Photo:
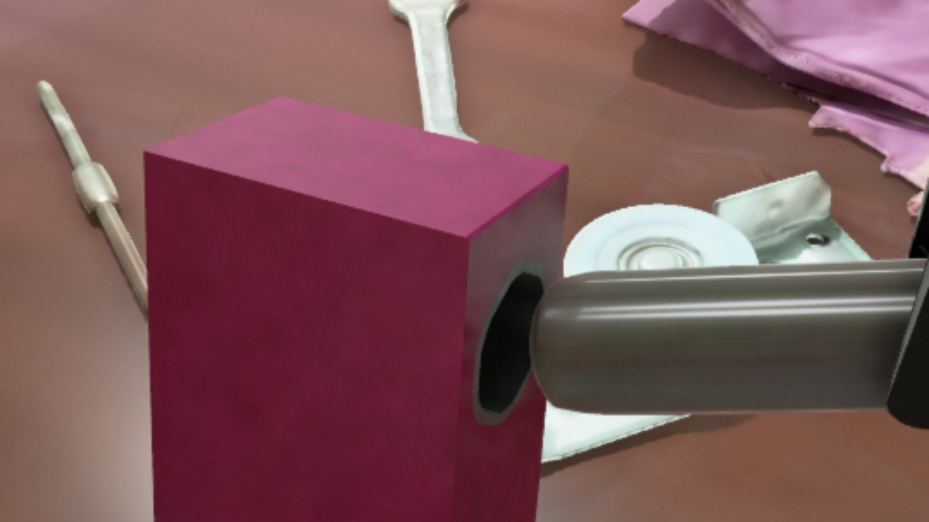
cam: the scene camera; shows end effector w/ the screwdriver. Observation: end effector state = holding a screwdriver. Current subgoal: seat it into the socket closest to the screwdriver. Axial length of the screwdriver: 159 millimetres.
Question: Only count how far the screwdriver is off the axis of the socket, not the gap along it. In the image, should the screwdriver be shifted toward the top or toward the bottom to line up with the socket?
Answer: Toward the bottom

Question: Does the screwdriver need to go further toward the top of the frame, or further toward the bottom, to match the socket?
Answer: Further toward the bottom

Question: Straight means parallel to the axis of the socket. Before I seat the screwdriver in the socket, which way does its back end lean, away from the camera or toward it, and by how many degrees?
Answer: Toward the camera, by 4.3 degrees.

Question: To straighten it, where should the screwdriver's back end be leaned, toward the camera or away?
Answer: It should be leaned away from the camera.

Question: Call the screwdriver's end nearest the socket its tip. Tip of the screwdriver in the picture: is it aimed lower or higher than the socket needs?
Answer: lower

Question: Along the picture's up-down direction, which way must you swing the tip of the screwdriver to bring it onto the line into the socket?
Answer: Upward

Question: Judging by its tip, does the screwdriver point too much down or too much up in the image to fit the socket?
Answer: down

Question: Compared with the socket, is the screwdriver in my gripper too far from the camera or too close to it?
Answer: It's too close to the camera.
